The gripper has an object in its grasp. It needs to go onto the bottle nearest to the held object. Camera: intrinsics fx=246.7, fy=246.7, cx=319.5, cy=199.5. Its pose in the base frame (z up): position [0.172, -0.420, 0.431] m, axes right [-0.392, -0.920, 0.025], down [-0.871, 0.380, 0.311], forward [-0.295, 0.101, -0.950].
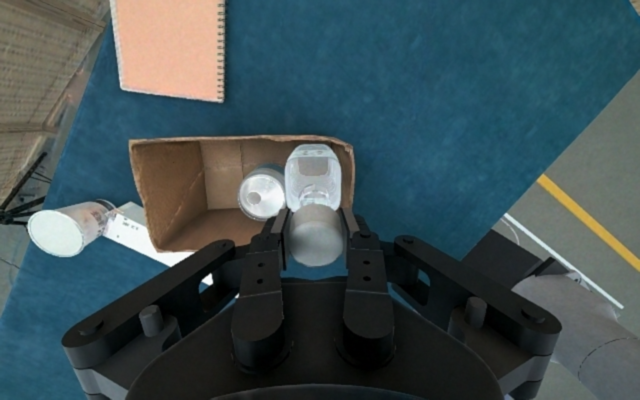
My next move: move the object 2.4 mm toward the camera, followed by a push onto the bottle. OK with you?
No. That move goes the wrong way. Swing the object's rear end 9 degrees toward the camera, pivoting on its leading end. Shift the object 2.4 mm away from the camera. Then push it straight on.

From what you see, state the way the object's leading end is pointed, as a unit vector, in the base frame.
[0.15, -0.07, -0.99]

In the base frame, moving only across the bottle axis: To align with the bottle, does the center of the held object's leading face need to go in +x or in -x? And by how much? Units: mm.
-x, 2.2 mm

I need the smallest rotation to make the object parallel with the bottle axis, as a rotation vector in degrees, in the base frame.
[4, 9, 0]

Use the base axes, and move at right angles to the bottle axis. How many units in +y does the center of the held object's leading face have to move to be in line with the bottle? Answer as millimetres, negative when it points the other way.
+0.9

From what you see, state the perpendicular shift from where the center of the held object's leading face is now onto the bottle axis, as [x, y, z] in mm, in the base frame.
[-2.2, 0.9, 0.0]

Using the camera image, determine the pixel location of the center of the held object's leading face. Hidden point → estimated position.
(315, 226)

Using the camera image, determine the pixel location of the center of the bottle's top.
(315, 205)

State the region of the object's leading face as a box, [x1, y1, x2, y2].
[289, 203, 341, 246]

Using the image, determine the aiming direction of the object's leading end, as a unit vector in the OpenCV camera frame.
[-0.01, -0.46, 0.89]

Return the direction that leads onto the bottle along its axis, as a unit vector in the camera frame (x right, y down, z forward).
[-0.02, -0.31, 0.95]

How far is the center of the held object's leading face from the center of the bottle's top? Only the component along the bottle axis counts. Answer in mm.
45.5 mm

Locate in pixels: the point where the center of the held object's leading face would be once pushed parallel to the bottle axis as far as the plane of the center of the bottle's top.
(315, 202)
